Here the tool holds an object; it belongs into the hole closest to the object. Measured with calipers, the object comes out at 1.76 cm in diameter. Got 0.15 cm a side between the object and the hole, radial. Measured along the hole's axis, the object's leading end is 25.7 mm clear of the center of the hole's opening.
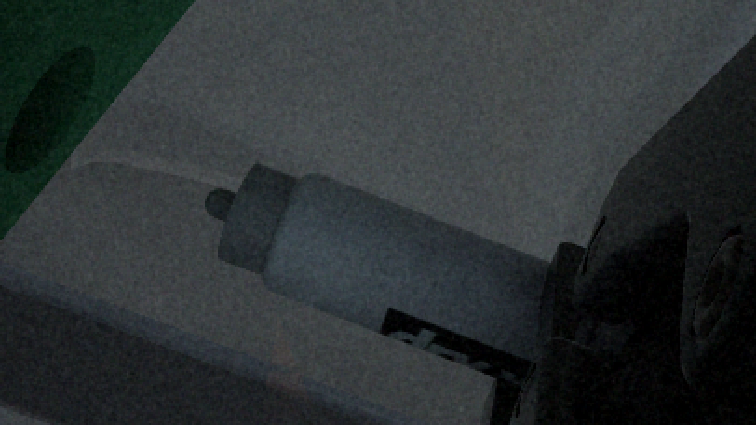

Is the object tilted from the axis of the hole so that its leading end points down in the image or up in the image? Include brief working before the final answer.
Leading end at (205, 198)
30 mm back along its center line: (408, 276)
If it were straight, that would be at (395, 303)
The difference has a component of 30.6 px up in the image
At about 7.29 px/mm, that's 30.6 / 7.29 = 4.2 mm
Its rear end leans asin(4.2 / 30) = 8° that way, so its leading end points down in the image
Answer: down
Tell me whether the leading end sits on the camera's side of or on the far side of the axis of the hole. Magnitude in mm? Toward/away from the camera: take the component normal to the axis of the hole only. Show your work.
Leading end at (205, 198), hole at (52, 110)
Gap along the axis ≈ 25.7 mm
Pushed straight in, it lands at (43, 107)
Its miss has a component of 8.6 px towards the camera
Scale that way ≈ 2.62 px/mm
Offset = 8.6 / 2.62 = 3.3 mm
Answer: camera's side, 3.3 mm
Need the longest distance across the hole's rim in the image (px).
147 px
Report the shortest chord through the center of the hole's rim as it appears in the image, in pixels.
53 px
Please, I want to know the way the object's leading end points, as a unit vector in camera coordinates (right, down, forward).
[-0.93, -0.36, -0.01]
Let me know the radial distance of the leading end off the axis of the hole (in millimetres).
3.3 mm
